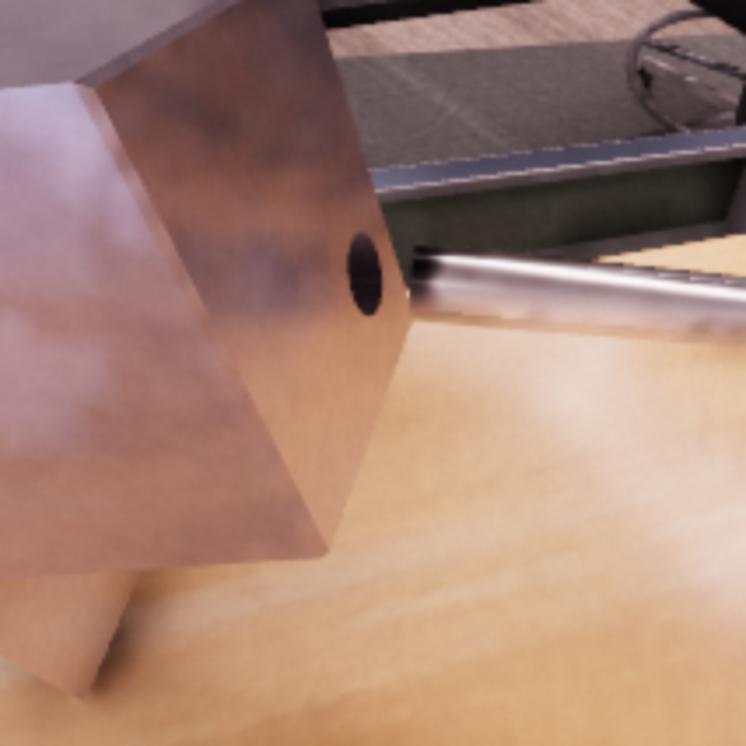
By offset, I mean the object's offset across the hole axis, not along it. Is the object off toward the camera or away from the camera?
toward the camera
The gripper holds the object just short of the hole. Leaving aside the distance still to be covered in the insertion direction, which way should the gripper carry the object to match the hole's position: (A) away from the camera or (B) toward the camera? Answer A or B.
A
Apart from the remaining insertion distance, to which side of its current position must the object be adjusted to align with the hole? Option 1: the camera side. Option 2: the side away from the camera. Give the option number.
2
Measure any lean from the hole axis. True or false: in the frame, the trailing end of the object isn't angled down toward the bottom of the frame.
False
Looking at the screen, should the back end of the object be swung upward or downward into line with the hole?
upward
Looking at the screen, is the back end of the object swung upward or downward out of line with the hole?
downward
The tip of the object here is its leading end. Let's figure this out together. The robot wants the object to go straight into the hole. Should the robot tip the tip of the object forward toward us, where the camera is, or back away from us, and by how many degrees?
Back away from us, 16 degrees.
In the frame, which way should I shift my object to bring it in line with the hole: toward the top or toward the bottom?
top
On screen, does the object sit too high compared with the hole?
No
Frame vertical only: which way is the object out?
Toward the bottom
